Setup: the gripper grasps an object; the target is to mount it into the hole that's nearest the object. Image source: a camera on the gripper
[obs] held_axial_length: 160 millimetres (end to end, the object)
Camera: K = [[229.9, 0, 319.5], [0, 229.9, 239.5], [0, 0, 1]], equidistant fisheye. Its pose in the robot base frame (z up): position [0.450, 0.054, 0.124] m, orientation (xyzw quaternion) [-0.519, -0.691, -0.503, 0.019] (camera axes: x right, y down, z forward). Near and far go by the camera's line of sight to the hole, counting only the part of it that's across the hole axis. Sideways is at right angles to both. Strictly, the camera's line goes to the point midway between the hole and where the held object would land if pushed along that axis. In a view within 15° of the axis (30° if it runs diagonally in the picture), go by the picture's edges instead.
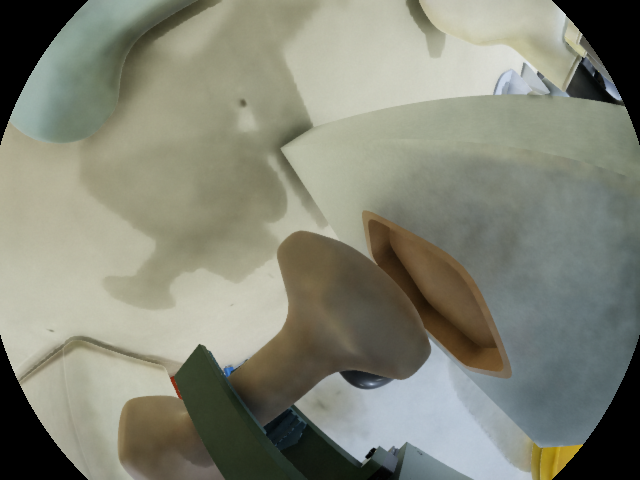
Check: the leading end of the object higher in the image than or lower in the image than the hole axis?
higher
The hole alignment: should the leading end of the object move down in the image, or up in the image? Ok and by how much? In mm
down, 21 mm
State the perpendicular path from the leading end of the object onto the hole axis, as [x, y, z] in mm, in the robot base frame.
[-0.2, -0.2, 21.0]
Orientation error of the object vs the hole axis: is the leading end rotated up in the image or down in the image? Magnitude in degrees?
up, 8.3°
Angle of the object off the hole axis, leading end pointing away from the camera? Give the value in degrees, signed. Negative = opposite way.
1.5
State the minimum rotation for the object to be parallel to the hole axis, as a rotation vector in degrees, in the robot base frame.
[5, 7, 1]
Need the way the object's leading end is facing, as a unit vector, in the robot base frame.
[-0.76, 0.63, -0.15]
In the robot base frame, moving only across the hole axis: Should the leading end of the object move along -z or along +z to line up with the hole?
+z
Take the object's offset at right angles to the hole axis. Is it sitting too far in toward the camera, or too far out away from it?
Too far out away from it
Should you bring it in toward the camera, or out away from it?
In toward the camera
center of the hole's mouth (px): [427, 303]
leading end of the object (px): [378, 279]
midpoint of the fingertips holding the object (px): [217, 370]
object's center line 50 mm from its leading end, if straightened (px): [282, 349]
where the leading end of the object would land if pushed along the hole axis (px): [393, 266]
